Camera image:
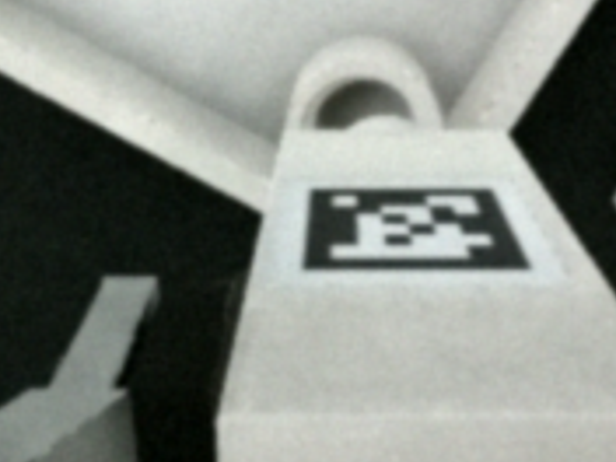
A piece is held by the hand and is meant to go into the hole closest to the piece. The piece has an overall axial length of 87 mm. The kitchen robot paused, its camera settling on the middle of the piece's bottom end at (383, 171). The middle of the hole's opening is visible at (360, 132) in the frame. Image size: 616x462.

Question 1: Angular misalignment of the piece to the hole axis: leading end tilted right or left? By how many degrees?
Left, 1°
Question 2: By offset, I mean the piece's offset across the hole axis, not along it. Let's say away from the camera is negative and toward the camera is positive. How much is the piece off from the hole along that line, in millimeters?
+1.8 mm
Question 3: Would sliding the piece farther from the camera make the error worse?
No
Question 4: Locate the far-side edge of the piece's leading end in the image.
(388, 226)
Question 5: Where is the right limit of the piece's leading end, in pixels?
(443, 166)
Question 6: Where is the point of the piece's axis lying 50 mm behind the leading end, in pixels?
(407, 325)
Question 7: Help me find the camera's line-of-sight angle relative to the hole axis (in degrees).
17°
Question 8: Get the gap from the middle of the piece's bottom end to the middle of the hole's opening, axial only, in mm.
28.8 mm
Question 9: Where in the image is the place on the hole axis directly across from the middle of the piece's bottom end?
(362, 183)
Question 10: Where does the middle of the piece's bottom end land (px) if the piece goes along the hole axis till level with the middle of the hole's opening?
(378, 122)
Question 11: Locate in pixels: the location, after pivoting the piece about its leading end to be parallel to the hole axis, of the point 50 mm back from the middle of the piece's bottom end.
(403, 328)
